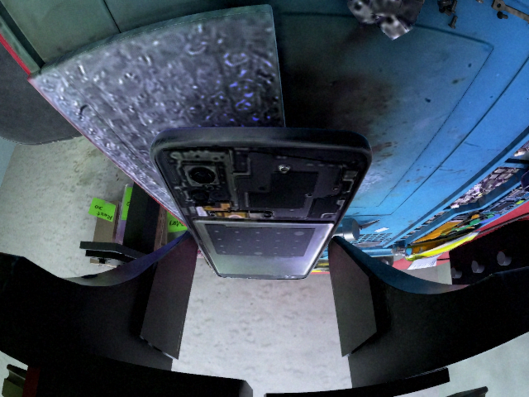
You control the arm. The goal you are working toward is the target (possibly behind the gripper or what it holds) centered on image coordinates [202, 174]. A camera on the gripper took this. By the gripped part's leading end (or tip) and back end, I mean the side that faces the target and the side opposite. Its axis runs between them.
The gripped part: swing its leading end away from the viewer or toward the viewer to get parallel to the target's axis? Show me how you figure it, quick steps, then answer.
If it were straight, the gripped part would be seen about 75° from end-on
It's seen about 66° from end-on
Its back end leans 75 - 66 = 9° toward the viewer, so its leading end points away from the viewer
Final answer: toward
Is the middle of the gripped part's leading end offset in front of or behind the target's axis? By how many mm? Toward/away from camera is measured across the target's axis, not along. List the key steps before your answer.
Leading end at (261, 232), target at (202, 174)
Gap along the axis ≈ 23.8 mm
Pushed straight on, it lands at (262, 192)
Its miss has a component of 13.4 px away from the viewer
Scale that way ≈ 0.77 px/mm
Offset = 13.4 / 0.77 = 17.4 mm
Final answer: behind, 17.4 mm
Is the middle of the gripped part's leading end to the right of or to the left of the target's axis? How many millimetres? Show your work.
Leading end at (261, 232), target at (202, 174)
Gap along the axis ≈ 23.8 mm
Pushed straight on, it lands at (262, 192)
Its miss has a component of 61.4 px to the right
Scale that way ≈ 1.82 px/mm
Offset = 61.4 / 1.82 = 33.7 mm
Final answer: right, 33.7 mm
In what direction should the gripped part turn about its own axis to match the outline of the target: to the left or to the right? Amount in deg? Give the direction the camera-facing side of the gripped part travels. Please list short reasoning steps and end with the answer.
Across its leading end, its midline runs from (196, 230) to (327, 232)
Matched to the target, that would run from (198, 233) to (328, 229)
So it's rolled about 7° to the right
Final answer: left, 7°
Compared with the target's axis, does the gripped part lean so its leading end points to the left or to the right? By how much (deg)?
right, 1°
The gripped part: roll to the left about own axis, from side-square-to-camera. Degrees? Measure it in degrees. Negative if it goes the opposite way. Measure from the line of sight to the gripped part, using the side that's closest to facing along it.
+1
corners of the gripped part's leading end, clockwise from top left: (147, 127), (375, 130), (306, 271), (217, 269)
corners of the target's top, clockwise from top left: (23, 79), (272, 6), (294, 222), (185, 223)
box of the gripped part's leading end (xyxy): [147, 127, 375, 271]
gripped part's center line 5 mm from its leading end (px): (261, 240)
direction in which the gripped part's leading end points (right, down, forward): [0.02, -0.86, 0.51]
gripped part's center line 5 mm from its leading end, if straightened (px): (261, 240)
